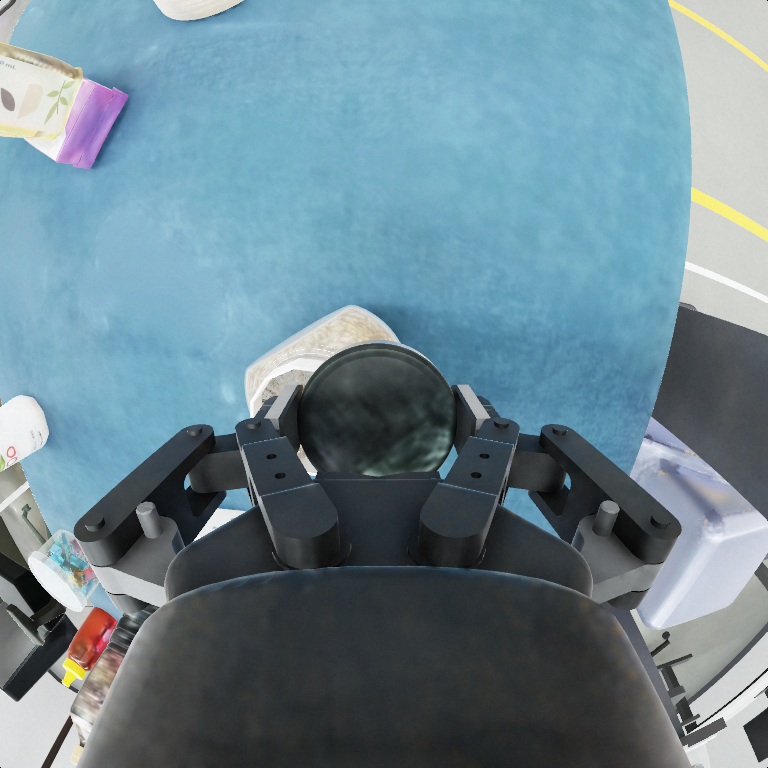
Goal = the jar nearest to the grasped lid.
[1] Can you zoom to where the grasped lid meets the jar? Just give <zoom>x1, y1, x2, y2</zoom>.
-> <zoom>190, 170, 640, 620</zoom>
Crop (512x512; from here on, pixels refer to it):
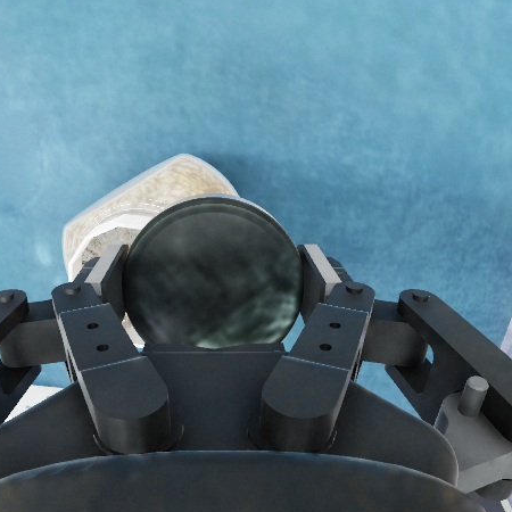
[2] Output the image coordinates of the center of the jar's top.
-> (132, 290)
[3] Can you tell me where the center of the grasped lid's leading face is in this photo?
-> (212, 278)
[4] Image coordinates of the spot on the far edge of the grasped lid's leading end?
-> (186, 349)
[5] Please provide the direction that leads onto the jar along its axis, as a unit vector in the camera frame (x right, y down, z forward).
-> [0.04, -0.35, 0.94]
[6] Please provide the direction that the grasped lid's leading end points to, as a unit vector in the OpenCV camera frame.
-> [-0.02, -0.22, 0.98]
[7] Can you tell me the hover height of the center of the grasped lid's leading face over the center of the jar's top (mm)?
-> 6.2 mm
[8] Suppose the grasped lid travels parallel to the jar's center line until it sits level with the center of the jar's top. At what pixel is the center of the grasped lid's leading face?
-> (213, 271)
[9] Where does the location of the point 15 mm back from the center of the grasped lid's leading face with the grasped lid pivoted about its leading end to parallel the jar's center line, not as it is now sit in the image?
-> (210, 296)
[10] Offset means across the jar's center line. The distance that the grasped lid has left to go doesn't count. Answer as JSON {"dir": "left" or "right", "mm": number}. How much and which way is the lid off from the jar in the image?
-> {"dir": "right", "mm": 27.7}
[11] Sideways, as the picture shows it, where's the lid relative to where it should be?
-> Too far right
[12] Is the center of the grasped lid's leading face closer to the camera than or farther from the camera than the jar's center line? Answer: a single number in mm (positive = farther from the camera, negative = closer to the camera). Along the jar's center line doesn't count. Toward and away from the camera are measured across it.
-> -19.8
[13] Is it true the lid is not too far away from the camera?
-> Yes
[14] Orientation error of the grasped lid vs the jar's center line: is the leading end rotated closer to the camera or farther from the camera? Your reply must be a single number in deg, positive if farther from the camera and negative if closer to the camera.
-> 9
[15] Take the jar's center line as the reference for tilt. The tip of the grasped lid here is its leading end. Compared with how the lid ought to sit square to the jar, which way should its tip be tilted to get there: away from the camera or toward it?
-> Toward it
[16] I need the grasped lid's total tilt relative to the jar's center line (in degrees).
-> 9°
